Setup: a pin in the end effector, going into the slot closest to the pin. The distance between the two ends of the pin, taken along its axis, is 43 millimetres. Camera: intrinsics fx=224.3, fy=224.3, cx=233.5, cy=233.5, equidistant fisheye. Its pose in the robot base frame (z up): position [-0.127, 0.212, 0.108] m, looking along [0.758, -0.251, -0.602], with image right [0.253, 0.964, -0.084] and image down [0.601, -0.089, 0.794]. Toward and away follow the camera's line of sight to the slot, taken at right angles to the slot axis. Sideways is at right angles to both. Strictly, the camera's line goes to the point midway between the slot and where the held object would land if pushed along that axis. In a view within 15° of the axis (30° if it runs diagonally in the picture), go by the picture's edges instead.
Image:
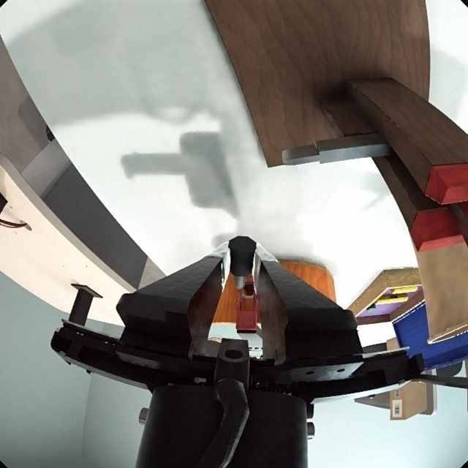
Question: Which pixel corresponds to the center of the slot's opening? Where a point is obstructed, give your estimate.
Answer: x=247, y=296
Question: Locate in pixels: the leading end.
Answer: x=239, y=286
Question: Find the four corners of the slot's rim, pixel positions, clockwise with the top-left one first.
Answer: x=242, y=283, x=254, y=282, x=253, y=310, x=240, y=310
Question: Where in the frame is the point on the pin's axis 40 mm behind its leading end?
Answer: x=242, y=247
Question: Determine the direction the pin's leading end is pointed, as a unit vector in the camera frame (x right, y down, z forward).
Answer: [-0.03, 0.76, 0.64]
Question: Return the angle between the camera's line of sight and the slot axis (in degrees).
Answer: 25 degrees
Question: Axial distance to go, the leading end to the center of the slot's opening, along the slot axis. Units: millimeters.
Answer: 22.9 mm
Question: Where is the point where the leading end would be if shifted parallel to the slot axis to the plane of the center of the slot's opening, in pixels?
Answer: x=245, y=298
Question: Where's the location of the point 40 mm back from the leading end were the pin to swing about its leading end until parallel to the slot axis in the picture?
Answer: x=223, y=258
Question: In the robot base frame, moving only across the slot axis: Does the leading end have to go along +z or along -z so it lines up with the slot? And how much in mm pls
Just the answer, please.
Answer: -z, 1.6 mm
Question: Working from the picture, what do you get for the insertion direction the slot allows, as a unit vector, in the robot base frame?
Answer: [1.00, 0.00, 0.00]
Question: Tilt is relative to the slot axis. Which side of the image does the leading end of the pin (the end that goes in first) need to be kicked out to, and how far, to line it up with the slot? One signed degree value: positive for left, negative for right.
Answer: -19°
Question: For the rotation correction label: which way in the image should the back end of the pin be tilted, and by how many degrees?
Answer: Left, 19°
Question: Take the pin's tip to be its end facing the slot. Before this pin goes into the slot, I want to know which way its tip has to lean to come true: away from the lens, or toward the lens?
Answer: Away from the lens
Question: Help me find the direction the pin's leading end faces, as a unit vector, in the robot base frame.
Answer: [0.94, -0.26, 0.22]
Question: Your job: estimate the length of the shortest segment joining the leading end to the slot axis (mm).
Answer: 2.2 mm
